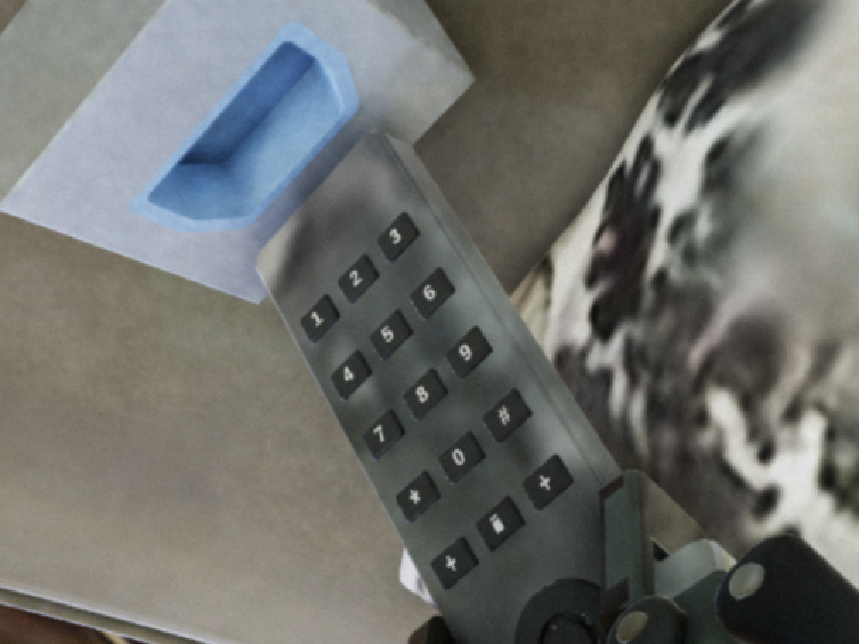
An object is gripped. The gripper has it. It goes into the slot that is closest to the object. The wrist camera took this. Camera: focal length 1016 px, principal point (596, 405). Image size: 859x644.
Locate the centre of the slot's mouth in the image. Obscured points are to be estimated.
(256, 144)
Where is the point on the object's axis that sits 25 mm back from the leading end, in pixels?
(392, 289)
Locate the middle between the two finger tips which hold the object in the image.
(557, 579)
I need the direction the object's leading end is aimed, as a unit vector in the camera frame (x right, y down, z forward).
[-0.52, -0.77, 0.36]
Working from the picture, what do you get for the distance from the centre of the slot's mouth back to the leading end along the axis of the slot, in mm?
6.0
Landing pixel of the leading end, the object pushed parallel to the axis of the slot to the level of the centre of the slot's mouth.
(333, 189)
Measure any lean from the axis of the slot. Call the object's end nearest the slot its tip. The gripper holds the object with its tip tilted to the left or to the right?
The tip is tilted to the left.
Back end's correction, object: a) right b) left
b
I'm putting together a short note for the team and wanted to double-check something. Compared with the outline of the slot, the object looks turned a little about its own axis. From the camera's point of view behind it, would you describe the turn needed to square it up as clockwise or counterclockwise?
Clockwise
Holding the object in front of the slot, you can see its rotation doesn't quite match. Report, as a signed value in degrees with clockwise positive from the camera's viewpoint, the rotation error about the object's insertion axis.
-2 degrees
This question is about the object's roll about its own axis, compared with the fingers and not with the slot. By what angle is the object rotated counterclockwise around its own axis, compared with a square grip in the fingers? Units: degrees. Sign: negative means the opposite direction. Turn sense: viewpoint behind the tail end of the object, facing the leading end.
1
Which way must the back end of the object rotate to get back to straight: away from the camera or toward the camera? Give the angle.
Toward the camera, 6°
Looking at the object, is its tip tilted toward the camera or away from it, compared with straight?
toward
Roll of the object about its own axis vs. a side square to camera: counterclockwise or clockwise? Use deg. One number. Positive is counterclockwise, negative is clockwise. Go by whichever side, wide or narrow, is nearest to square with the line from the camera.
27
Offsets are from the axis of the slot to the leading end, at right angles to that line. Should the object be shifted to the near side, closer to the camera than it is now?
Yes
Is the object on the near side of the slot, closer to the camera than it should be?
No
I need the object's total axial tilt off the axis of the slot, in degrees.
7
